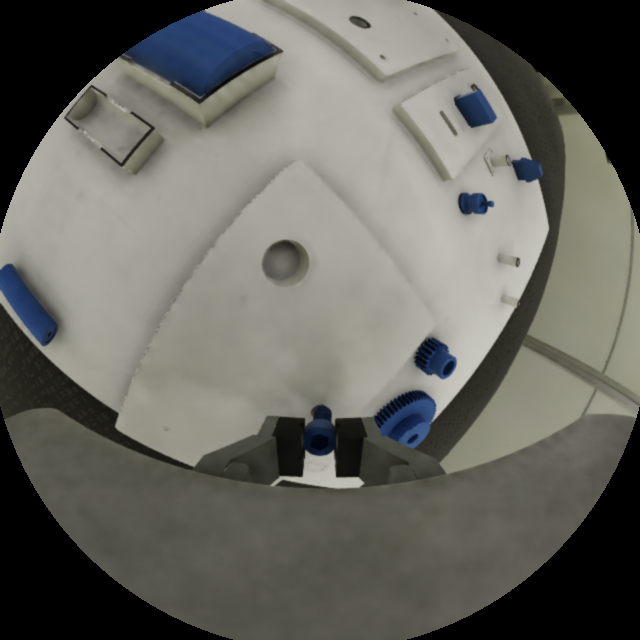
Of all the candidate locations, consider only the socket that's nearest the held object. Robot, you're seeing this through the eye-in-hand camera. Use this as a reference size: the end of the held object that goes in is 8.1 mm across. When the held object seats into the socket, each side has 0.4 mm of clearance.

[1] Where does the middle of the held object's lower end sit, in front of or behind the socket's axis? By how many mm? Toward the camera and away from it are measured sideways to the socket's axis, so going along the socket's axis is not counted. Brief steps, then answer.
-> Leading end at x=323, y=413, socket at x=319, y=411
Gap along the axis ≈ 5.4 mm
Pushed straight in, it lands at x=319, y=406
Its miss has a component of 4.9 px toward the viewer
Scale that way ≈ 1.36 px/mm
Offset = 4.9 / 1.36 = 3.6 mm
Answer: 3.6 mm in front
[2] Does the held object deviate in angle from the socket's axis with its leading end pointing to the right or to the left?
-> Right
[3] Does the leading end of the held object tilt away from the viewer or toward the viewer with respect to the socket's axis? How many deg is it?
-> 29° away
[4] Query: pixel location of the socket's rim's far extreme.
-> x=322, y=416
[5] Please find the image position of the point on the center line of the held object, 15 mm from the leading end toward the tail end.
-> x=321, y=426
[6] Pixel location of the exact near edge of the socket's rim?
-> x=316, y=405
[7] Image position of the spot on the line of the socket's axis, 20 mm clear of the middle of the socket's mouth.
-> x=334, y=440
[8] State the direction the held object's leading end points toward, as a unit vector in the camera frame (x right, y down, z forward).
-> [0.06, 0.01, 1.00]
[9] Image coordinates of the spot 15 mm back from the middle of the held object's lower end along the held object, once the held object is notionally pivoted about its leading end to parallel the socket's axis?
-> x=334, y=435
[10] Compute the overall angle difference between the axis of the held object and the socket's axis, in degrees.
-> 31
